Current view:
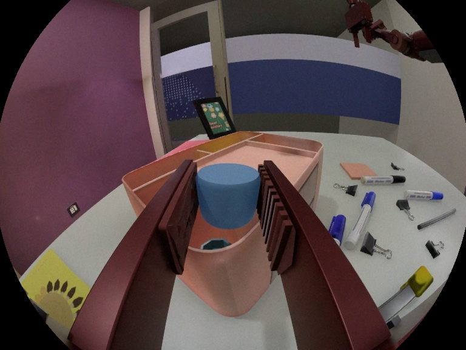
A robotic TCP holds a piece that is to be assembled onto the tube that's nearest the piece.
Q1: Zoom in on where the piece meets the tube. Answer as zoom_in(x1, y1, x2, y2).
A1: zoom_in(170, 140, 310, 280)
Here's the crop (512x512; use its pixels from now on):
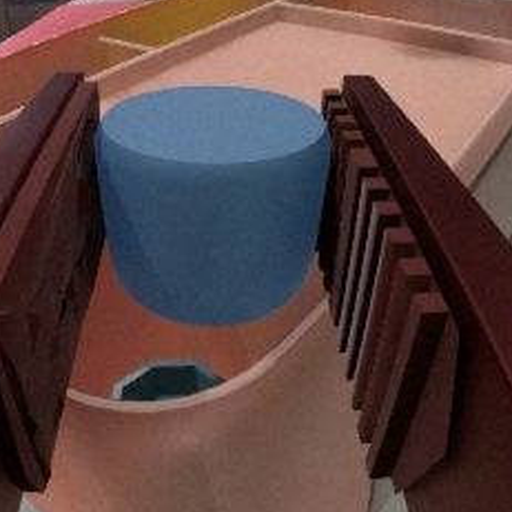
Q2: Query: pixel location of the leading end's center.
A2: (211, 269)
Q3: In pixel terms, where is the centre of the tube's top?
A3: (169, 403)
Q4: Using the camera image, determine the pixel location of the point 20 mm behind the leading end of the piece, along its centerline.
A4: (213, 125)
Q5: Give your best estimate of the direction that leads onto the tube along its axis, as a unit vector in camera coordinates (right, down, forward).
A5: [0.09, 0.90, 0.44]
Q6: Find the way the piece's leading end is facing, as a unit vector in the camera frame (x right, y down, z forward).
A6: [-0.02, 0.93, 0.35]
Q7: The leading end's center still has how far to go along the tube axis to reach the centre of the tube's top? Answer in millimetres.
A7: 27 mm
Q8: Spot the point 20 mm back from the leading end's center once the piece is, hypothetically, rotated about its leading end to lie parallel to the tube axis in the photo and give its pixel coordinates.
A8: (193, 132)
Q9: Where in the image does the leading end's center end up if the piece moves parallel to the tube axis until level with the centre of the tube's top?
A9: (230, 396)
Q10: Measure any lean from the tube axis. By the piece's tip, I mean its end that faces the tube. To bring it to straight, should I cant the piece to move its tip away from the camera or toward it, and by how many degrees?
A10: Tip away from the camera, 3.9°
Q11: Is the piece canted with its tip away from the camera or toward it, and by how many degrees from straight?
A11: Tip toward the camera, 3.9°
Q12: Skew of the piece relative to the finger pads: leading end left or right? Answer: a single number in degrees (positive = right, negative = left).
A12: 0.0
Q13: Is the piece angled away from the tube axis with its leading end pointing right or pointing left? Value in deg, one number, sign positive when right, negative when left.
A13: -7.2
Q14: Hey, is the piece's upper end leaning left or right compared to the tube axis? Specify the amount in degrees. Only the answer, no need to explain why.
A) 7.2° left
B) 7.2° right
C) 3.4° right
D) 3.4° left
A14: B
